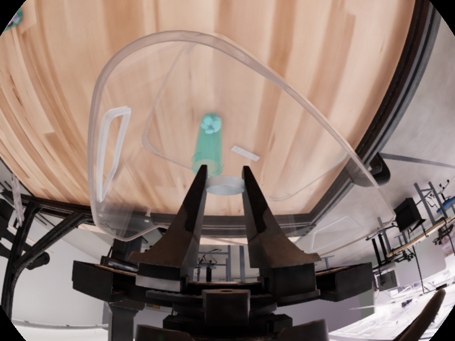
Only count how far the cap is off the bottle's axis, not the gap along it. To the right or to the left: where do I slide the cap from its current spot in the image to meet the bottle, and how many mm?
To the left, 13 mm
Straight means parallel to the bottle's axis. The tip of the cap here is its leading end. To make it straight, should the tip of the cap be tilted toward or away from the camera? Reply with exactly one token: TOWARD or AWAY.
AWAY
